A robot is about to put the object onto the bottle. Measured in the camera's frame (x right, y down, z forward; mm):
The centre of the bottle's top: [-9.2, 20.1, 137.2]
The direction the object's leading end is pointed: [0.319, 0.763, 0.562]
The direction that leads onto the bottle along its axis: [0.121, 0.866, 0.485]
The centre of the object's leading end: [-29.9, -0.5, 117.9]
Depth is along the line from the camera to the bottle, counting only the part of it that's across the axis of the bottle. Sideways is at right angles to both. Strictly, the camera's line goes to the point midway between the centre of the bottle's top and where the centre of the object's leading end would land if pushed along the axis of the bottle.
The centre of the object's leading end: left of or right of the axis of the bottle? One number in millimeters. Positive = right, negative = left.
-18.3

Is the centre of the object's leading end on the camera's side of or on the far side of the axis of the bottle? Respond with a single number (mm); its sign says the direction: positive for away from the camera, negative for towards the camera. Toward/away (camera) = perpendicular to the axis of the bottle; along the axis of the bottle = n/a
-2.1

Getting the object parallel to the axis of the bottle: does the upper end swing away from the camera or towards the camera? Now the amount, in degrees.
4° away

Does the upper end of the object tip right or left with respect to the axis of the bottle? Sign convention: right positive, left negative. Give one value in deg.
-13
